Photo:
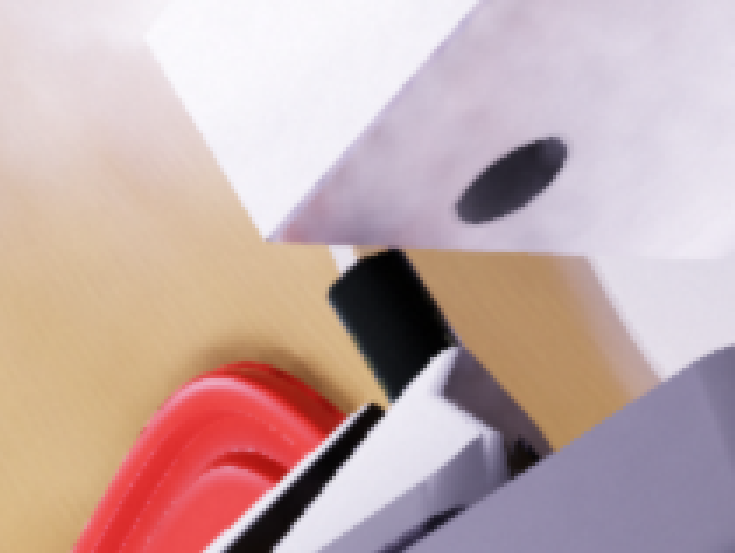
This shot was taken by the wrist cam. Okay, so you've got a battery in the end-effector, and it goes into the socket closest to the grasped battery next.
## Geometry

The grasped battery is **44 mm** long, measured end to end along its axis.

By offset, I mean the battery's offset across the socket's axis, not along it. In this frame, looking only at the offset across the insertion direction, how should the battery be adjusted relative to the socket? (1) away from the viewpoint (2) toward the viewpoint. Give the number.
1

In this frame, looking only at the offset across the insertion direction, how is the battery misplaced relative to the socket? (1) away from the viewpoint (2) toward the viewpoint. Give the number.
2

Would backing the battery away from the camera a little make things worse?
No

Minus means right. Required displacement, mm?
-19.8 mm

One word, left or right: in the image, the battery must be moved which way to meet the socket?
right

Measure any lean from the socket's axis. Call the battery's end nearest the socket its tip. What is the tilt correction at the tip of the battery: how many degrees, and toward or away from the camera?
8° away from the camera
